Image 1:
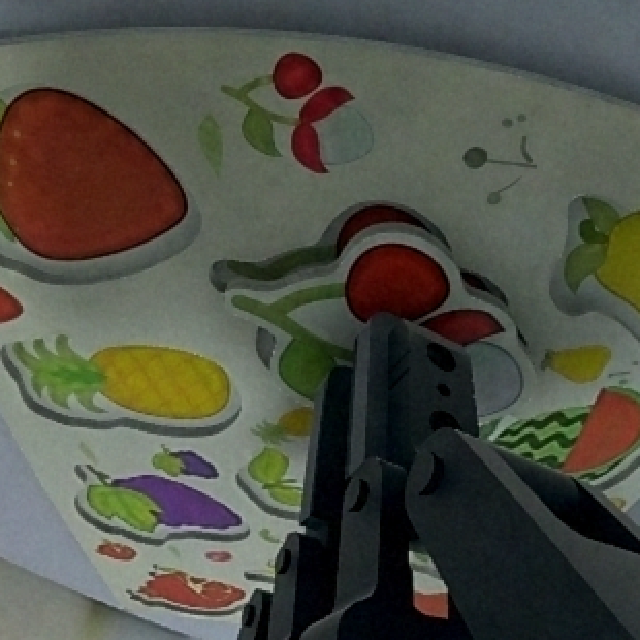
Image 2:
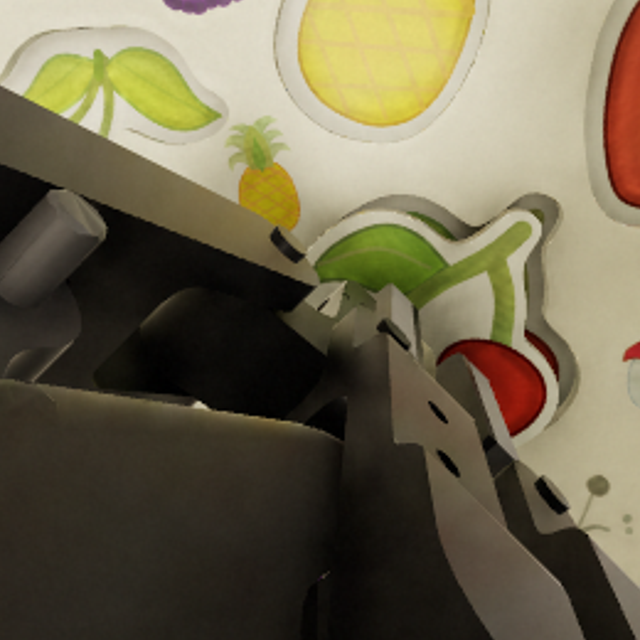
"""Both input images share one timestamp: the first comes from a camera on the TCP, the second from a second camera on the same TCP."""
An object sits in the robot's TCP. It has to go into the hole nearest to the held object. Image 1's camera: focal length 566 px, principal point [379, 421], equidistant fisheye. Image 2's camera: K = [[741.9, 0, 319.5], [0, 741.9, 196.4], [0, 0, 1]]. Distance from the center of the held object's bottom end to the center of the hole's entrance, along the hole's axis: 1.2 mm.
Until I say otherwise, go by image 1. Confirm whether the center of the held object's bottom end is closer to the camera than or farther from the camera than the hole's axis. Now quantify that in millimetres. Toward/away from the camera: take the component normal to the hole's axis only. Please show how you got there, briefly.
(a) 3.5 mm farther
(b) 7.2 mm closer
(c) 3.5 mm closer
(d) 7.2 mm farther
Image 1: leading end at [390, 346], hole at [379, 331]
Image 2: leading end at [385, 351], hole at [404, 342]
Let g be the gap along the axis, d the offset away from image 1's camera, and s the offset to the right in image 1
s ≈ 2.4 mm
In image 1 it looks 3.3 mm out along the axis: 0.69 g + 0.73 d - 0.01 s = 3.3
In image 2 it looks -4.0 mm across the axis (right is positive): -0.95 d - 0.3 s = -4.0
Solving: g = 1.2 mm, d = 3.5 mm
Answer: a
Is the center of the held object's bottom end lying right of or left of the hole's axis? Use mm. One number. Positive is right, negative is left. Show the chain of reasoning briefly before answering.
Leading end at [390, 346], hole at [379, 331]
Gap along the axis ≈ 1.2 mm
Pushed straight in, it lands at [390, 342]
Its miss has a component of 10.6 px right
Scale that way ≈ 4.37 px/mm
Offset = 10.6 / 4.37 = 2.4 mm
Answer: +2.4
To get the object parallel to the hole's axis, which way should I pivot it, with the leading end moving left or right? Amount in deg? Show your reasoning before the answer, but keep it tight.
Leading end at [390, 346]
10 mm back along its center line: [391, 379]
If it were straight, that would be at [390, 378]
The difference has a component of 0.3 px right
At about 4.58 px/mm, that's 0.3 / 4.58 = 0.1 mm
Its back end leans asin(0.1 / 10) = 1° that way, so its leading end points left
Answer: 1 degree right
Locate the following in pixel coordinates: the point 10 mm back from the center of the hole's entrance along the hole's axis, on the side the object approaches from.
[379, 363]
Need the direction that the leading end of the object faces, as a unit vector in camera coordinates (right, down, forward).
[-0.01, -0.80, 0.60]
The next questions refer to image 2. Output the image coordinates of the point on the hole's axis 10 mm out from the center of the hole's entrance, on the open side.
[405, 360]
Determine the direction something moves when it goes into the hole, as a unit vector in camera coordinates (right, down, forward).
[0.10, -0.14, 0.99]
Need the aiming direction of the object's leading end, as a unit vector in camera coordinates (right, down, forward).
[0.12, -0.14, 0.98]
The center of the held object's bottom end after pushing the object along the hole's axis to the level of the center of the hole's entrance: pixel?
[385, 349]
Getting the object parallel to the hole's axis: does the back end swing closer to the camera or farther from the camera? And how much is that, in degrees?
0 degrees
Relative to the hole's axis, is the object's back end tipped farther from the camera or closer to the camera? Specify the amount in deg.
0 degrees
